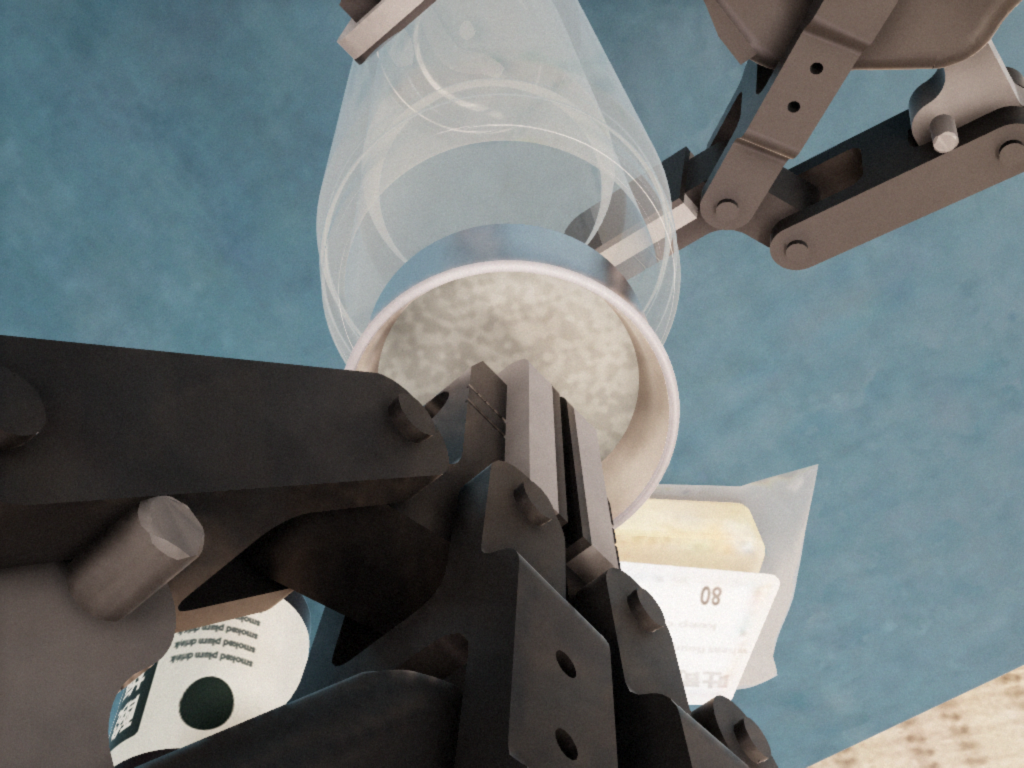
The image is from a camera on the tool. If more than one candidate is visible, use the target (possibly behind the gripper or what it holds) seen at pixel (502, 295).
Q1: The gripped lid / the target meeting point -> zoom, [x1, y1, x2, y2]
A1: [130, 20, 740, 630]
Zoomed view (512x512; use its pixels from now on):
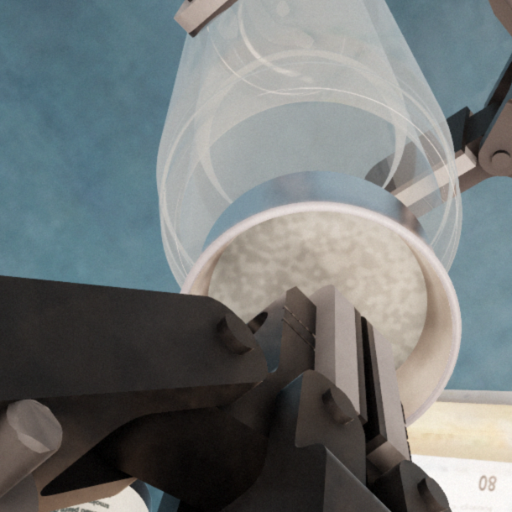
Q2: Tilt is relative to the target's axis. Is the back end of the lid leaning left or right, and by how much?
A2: Left, 3°
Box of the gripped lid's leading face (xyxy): [197, 170, 437, 387]
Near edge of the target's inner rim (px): (295, 102)
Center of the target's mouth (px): (312, 230)
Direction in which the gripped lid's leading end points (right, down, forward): [-0.01, -0.45, 0.89]
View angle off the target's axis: 26°
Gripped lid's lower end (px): (317, 285)
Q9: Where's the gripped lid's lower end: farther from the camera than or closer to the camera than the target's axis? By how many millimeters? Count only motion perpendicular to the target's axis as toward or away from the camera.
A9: Farther, 7 mm
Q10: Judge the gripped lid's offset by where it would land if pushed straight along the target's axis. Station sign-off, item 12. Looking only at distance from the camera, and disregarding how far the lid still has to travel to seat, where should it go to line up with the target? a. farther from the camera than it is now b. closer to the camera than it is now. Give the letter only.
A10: b
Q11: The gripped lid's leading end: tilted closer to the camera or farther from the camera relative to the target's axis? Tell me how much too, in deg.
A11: Farther, 4°
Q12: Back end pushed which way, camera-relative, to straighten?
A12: Away from the camera.
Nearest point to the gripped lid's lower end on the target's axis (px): (315, 254)
